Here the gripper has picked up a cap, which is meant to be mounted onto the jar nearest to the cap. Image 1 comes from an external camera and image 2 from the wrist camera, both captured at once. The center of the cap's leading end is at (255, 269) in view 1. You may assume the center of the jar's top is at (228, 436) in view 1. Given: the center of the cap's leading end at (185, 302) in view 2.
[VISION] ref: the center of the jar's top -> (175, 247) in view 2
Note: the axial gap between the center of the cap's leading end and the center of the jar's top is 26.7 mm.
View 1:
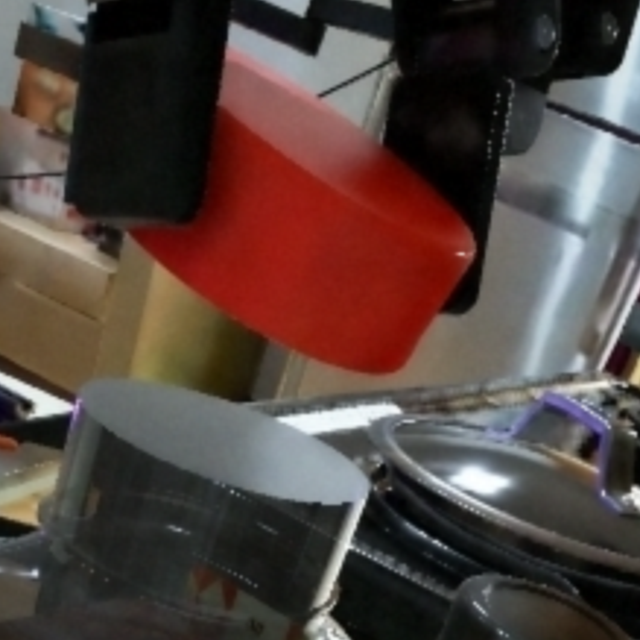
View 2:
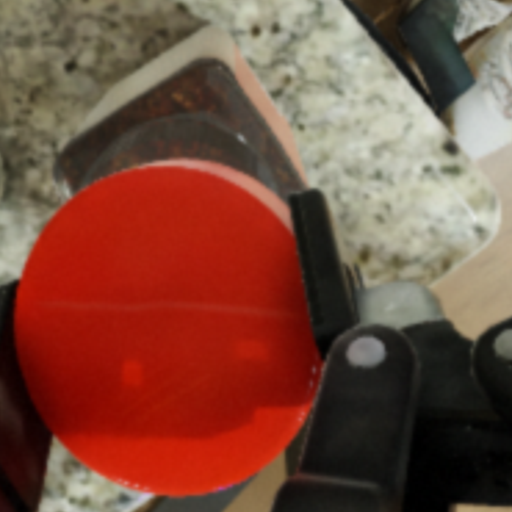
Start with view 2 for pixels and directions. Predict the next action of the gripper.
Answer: Swing the cap's back end 10 deg right and 12 deg away from the camera, pivoting on its leading end. Move the cap 4 mm left and 1 mm toward the camera. Then push it straight on.

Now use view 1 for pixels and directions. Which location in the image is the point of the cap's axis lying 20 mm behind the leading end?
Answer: (321, 153)

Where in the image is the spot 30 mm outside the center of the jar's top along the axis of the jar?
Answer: (284, 256)

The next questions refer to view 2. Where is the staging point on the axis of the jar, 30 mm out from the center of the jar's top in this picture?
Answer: (165, 303)

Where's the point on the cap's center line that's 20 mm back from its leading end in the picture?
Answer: (162, 325)

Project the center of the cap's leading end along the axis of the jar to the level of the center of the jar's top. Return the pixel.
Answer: (191, 252)

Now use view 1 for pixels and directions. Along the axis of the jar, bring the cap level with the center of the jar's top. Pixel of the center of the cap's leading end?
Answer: (206, 429)

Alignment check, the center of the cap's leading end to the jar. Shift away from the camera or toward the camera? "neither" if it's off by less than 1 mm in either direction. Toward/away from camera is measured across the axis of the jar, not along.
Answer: neither
